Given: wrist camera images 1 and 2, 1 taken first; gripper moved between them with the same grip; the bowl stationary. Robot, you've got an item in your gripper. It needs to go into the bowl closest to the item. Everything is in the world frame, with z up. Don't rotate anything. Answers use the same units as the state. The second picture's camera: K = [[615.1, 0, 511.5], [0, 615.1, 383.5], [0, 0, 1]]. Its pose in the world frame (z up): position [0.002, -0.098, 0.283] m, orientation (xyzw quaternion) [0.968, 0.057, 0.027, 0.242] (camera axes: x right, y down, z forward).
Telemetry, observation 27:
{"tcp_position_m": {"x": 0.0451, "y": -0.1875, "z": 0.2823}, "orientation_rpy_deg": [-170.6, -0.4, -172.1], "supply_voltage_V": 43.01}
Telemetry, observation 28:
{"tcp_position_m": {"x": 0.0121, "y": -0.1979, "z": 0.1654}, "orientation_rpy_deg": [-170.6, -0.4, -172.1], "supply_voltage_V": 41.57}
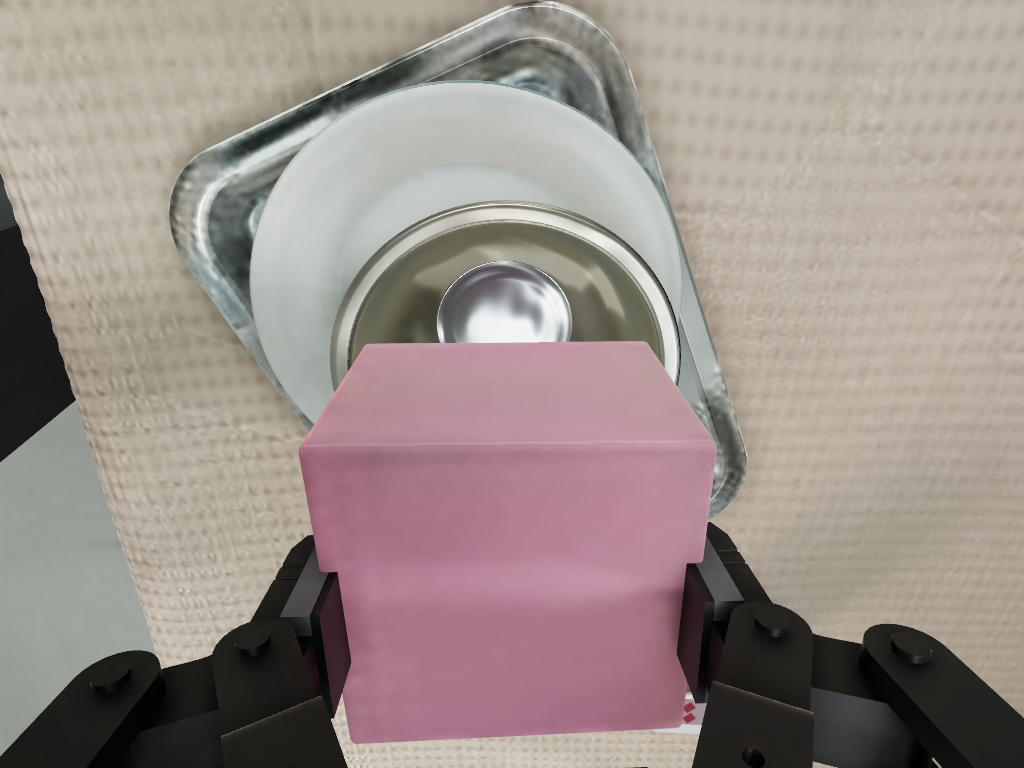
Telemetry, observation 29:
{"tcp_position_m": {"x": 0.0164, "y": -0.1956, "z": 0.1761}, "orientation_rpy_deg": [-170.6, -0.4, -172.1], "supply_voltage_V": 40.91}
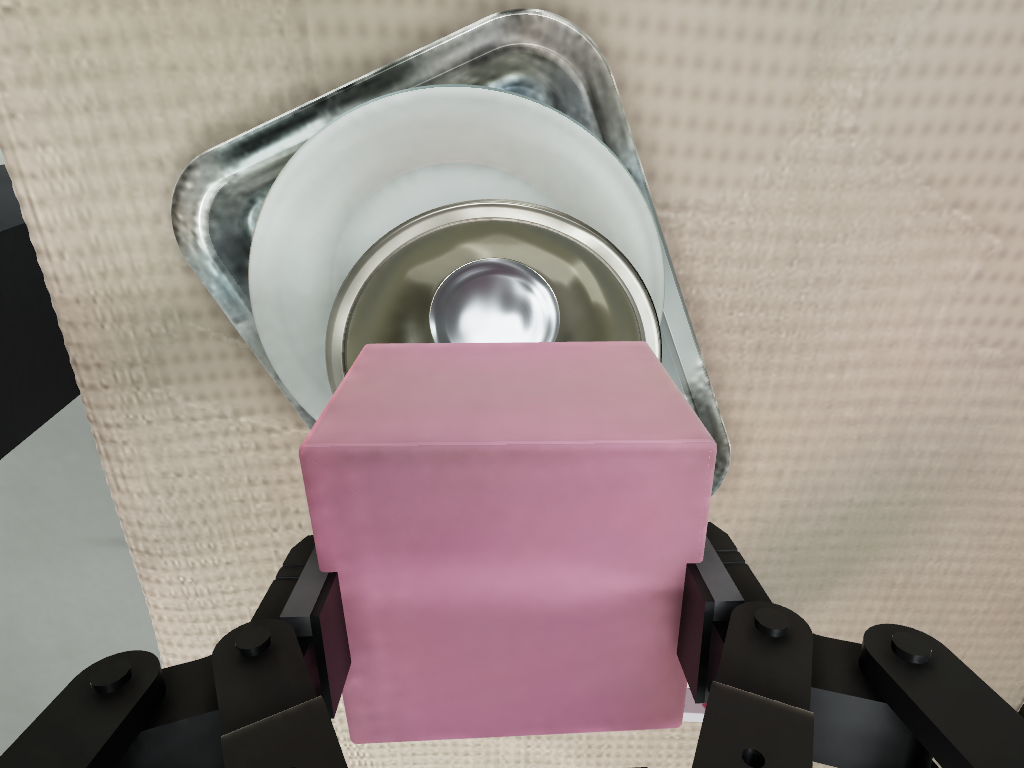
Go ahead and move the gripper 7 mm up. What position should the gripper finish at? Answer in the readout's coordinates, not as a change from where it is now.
{"x": 0.0164, "y": -0.1956, "z": 0.1831}
